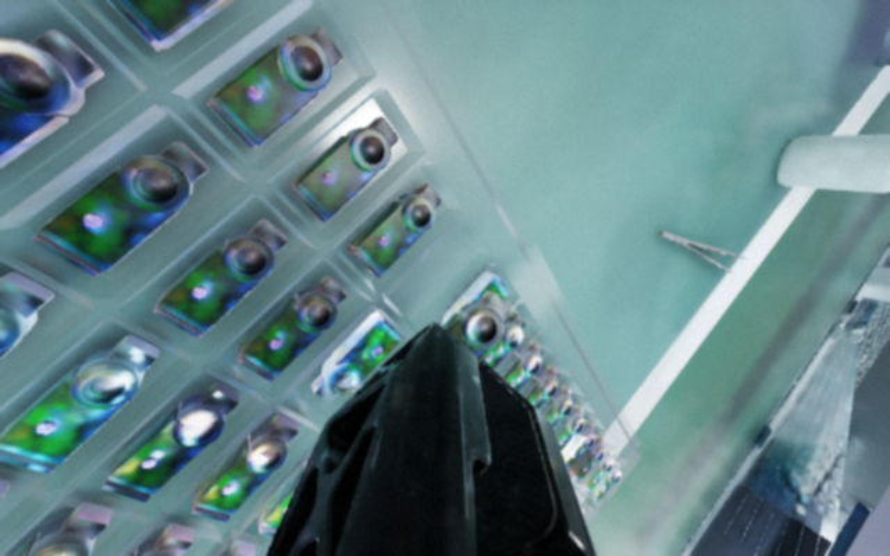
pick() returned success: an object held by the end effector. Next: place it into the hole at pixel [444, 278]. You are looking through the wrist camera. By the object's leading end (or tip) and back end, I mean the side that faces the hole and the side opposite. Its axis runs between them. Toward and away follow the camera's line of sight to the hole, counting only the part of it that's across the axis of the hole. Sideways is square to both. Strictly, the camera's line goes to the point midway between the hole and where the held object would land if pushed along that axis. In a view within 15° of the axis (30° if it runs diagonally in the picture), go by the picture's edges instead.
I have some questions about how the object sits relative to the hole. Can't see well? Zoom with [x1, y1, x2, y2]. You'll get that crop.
[200, 150, 530, 480]
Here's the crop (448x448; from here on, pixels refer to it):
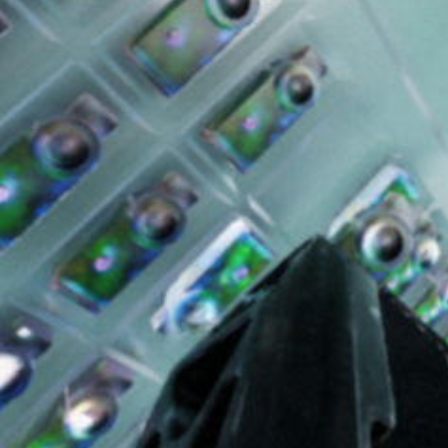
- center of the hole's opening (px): (331, 174)
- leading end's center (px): (349, 256)
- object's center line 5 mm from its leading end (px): (357, 262)
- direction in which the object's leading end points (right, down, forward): [-0.26, -0.08, 0.96]
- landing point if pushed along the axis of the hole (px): (298, 214)
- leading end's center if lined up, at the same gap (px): (388, 208)
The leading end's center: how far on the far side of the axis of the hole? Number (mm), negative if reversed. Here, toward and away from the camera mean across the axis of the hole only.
-1.4
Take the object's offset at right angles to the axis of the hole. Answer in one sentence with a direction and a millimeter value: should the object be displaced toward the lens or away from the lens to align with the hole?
It should be displaced 1.4 mm away from the lens.
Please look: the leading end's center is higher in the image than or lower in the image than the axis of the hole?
lower
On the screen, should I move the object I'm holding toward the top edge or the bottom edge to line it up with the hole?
top
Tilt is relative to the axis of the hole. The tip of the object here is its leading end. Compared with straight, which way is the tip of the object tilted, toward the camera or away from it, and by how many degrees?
Away from the camera, 21°
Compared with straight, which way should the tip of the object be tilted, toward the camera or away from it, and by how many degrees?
Toward the camera, 21°
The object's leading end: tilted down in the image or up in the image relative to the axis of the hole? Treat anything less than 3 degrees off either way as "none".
none
